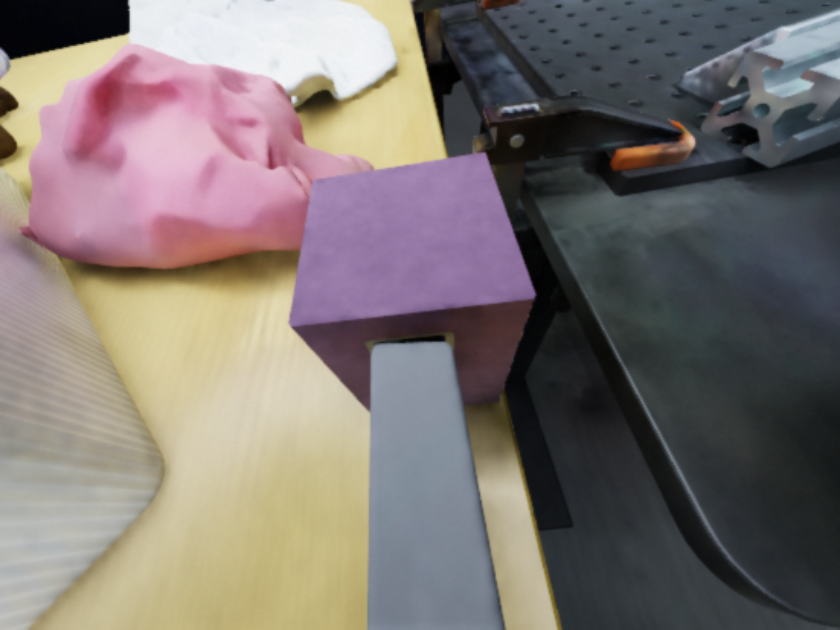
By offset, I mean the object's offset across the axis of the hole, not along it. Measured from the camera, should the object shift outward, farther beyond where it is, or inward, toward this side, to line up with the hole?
Outward
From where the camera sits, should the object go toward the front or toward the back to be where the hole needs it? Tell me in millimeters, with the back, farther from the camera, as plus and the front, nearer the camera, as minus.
+11.2 mm
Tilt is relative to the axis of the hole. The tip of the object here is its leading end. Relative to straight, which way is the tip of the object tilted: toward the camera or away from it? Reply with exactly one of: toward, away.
away
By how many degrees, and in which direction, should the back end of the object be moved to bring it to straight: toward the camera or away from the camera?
10°, away from the camera
